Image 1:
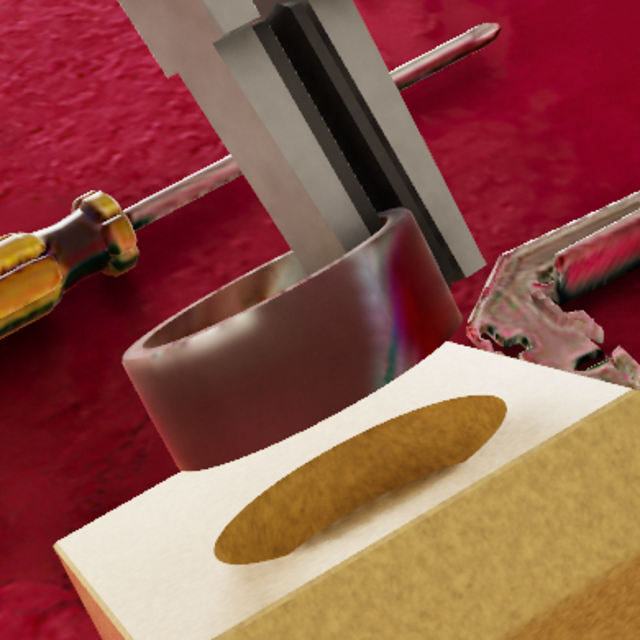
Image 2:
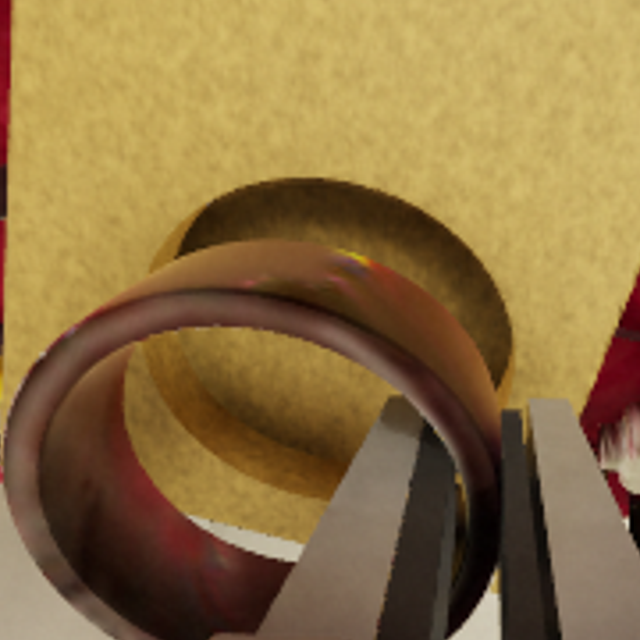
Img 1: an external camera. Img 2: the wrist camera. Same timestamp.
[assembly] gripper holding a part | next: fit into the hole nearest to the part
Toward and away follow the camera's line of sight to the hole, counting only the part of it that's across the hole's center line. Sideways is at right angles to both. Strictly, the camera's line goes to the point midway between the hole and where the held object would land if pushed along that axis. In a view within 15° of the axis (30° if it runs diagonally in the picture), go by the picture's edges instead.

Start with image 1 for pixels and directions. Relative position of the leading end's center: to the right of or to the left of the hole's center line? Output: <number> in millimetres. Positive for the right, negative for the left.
0.5
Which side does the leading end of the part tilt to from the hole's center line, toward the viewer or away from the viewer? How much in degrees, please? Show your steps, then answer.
If it were straight, the part would be seen about 77° from end-on
It's seen about 80° from end-on
Its back end leans 80 - 77 = 3° away from the viewer, so its leading end points toward the viewer
Answer: toward, 3°
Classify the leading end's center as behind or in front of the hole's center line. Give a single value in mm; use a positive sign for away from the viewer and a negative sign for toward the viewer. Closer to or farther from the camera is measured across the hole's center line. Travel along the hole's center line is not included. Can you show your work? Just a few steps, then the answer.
Image 1: leading end at (320, 390), hole at (359, 476)
Image 2: leading end at (296, 428), hole at (327, 354)
Let g be the gap along the axis, d the offset away from image 1's camera, and s the offset to the right in image 1
s ≈ 0.5 mm
In image 1 it looks 13.1 mm out along the axis: 0.96 g + 0.27 d = 13.1
In image 2 it looks 8.7 mm out along the axis: 0.44 g - 0.9 d = 8.7
Solving: g = 14.4 mm, d = -2.6 mm
Answer: -2.6
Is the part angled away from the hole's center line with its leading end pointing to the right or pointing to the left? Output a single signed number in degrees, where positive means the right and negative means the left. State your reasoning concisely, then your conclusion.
Leading end at (320, 390)
10 mm back along its center line: (287, 326)
If it were straight, that would be at (288, 327)
The difference has a component of 1.0 px to the left
At about 7.22 px/mm, that's 1.0 / 7.22 = 0.1 mm
Its back end leans asin(0.1 / 10) = 1° that way, so its leading end points to the right
Answer: 1
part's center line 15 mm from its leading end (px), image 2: (259, 501)
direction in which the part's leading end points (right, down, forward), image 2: [0.03, -0.40, 0.92]
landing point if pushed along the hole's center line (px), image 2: (322, 373)
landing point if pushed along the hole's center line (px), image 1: (365, 479)
